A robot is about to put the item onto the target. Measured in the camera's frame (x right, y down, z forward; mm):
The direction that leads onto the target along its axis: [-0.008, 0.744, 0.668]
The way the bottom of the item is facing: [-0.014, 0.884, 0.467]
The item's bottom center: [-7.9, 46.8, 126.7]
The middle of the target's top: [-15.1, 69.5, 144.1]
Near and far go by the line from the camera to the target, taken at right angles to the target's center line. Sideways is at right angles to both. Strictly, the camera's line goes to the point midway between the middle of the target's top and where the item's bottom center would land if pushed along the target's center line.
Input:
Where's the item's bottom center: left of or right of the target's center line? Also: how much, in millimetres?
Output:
Right, 7.2 mm
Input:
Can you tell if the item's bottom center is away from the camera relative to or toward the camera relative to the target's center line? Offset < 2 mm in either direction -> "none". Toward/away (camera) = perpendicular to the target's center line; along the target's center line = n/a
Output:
none
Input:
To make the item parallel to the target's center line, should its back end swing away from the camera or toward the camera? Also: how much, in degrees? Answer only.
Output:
Toward, 14°
